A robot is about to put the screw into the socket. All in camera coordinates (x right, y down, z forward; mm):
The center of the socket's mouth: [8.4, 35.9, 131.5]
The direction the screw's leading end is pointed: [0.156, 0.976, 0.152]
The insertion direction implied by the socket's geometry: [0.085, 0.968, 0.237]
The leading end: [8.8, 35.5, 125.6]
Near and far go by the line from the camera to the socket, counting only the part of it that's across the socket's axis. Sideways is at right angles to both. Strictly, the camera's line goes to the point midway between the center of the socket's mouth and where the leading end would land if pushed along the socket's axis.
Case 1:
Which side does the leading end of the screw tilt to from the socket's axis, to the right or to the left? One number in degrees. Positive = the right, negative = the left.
4

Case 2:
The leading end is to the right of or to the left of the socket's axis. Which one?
right

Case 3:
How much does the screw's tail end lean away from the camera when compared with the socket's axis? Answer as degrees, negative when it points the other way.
5

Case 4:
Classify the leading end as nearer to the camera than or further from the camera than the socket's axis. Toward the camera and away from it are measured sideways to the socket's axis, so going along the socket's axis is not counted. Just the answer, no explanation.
nearer
